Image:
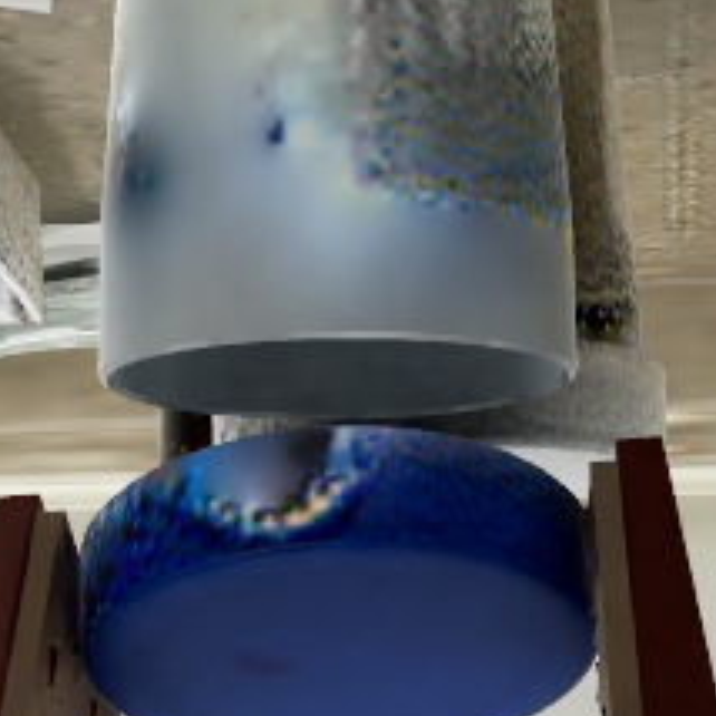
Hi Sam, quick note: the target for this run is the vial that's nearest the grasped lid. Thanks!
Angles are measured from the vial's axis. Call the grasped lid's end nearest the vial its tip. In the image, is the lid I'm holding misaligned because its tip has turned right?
No

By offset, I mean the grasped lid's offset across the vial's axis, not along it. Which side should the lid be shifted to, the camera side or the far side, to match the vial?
The camera side, 8 mm.

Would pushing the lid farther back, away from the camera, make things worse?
Yes

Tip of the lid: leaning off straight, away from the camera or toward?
Away

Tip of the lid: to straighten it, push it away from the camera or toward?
Toward
